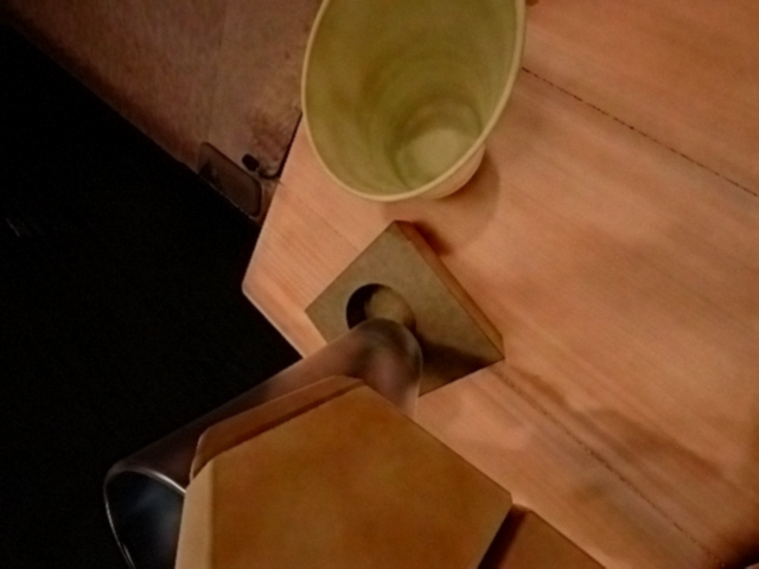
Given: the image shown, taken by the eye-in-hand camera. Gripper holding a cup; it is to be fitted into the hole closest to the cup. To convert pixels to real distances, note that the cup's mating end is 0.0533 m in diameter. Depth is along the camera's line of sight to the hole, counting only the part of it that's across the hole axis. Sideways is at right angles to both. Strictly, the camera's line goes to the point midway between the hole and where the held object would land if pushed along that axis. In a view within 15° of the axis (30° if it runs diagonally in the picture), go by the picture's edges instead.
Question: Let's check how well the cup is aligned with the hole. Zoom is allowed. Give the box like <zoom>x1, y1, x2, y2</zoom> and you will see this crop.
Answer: <zoom>300, 250, 510, 460</zoom>
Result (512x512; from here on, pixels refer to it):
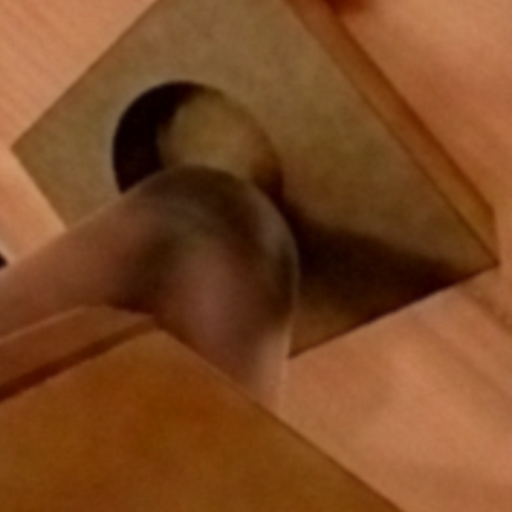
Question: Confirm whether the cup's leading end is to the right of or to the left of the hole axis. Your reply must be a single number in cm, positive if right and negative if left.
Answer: 1.8
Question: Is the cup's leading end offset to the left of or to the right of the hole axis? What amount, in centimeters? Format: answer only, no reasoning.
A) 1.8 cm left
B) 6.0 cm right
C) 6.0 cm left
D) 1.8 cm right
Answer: D
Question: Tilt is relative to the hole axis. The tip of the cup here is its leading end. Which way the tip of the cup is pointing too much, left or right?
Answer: It points too much to the left.
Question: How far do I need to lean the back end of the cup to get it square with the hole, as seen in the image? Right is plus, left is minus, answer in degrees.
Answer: -4°
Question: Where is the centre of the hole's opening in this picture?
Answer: (191, 173)
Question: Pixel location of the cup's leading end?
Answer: (207, 248)
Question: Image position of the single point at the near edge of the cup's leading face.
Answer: (266, 192)
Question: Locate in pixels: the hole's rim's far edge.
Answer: (141, 227)
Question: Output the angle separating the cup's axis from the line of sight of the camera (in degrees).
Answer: 36°
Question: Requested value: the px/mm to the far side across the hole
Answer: 2.8
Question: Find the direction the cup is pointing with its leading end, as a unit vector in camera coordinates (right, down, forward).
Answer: [0.35, -0.23, 0.91]
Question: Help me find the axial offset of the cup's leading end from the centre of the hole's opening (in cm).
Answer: 2.0 cm
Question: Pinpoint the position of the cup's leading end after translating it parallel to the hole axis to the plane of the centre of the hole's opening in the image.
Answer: (235, 215)
